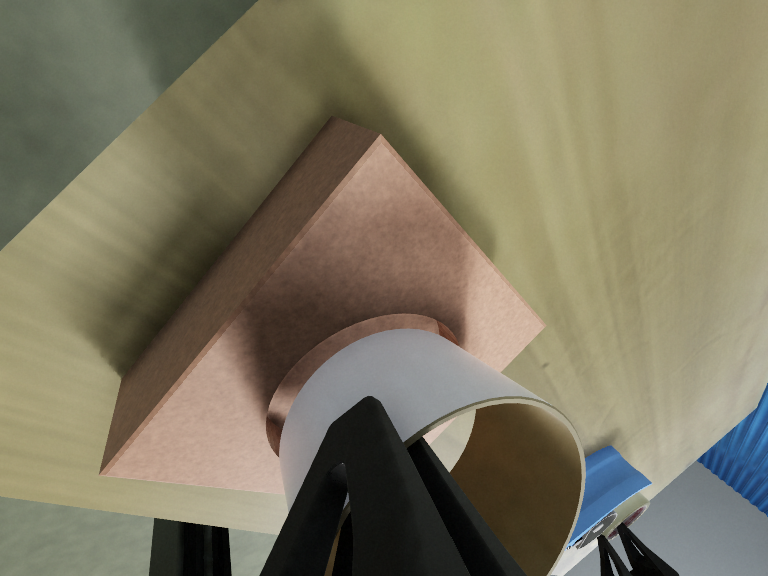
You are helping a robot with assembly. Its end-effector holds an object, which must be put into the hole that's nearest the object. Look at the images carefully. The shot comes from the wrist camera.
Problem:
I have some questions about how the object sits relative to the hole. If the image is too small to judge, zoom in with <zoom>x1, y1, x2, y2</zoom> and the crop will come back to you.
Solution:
<zoom>210, 216, 570, 576</zoom>
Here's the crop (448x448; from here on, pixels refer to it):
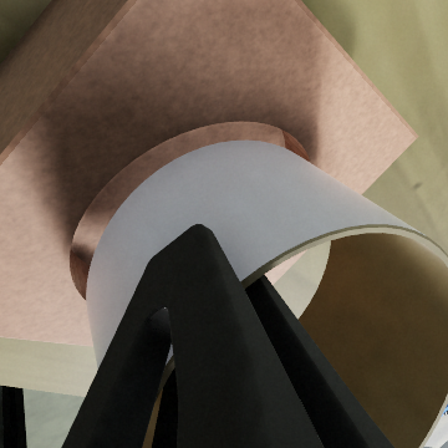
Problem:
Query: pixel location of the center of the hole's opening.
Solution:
(204, 229)
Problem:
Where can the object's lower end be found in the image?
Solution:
(225, 268)
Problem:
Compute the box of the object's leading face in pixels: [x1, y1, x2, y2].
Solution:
[86, 140, 334, 386]
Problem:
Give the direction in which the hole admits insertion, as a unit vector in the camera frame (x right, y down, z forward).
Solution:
[-0.41, -0.49, 0.77]
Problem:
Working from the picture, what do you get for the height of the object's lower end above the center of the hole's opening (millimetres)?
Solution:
12.7 mm
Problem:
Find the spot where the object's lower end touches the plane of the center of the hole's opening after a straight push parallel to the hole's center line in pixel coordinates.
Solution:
(208, 236)
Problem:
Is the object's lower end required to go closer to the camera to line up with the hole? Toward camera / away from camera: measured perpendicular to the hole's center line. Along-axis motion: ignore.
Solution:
yes
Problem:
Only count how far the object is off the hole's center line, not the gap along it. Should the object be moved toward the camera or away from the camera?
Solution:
toward the camera
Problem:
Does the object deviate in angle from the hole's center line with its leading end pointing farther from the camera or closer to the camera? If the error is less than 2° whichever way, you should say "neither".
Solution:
farther
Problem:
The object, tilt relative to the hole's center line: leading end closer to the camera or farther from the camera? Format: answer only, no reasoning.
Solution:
farther
